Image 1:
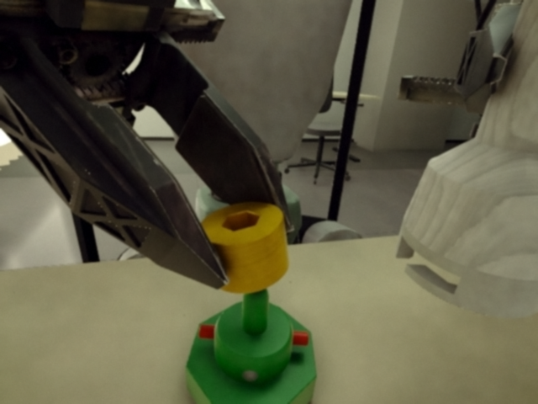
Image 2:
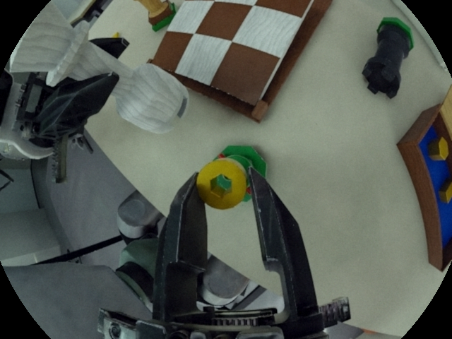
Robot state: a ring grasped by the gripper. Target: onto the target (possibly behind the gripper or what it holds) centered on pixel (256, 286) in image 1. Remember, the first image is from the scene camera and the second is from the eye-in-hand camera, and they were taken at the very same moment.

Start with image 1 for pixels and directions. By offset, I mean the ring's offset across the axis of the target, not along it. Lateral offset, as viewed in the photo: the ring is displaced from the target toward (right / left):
Left
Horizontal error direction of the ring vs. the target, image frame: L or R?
L
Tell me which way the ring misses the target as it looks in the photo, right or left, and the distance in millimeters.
Left, 3 millimeters
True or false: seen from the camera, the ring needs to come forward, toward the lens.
True
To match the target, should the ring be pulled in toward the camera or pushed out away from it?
Pulled in
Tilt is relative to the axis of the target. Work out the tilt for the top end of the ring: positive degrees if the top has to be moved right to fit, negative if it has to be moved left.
+11°
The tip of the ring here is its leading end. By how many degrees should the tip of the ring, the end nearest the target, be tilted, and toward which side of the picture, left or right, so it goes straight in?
11° to the left
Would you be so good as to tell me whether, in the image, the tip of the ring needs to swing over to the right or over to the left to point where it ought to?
It needs to swing 11° over to the left.
